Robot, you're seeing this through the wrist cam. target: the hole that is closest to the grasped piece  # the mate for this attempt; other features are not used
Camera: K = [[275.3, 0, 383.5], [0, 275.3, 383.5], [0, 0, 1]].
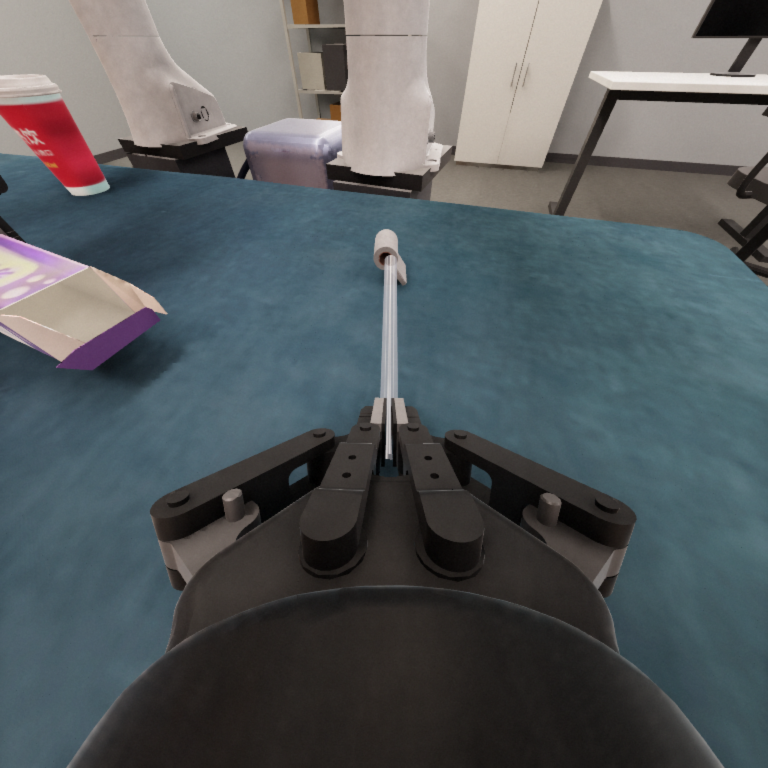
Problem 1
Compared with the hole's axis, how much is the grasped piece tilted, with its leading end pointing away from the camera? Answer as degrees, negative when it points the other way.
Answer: -5
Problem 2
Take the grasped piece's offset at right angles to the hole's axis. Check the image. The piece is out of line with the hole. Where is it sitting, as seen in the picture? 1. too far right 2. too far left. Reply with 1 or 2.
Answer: 1
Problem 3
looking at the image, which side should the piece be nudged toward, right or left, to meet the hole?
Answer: left
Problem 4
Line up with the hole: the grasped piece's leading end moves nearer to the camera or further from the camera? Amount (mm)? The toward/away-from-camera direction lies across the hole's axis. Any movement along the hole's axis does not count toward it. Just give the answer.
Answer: Nearer, 0.3 mm
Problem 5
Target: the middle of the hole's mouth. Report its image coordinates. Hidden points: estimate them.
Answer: [385, 258]
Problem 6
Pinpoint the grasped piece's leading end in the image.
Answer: [390, 260]
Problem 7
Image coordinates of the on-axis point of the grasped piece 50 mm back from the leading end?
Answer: [390, 297]
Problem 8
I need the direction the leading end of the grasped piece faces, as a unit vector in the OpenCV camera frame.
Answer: [0.02, -0.84, 0.55]
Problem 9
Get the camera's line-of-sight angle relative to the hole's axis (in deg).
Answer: 27°
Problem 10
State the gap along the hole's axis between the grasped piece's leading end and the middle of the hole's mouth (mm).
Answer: 2.3 mm
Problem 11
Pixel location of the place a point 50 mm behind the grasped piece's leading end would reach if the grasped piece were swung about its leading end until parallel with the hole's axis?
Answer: [390, 292]
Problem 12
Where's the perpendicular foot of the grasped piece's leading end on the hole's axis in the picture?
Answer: [385, 260]
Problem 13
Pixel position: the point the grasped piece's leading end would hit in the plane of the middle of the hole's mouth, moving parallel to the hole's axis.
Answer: [390, 259]
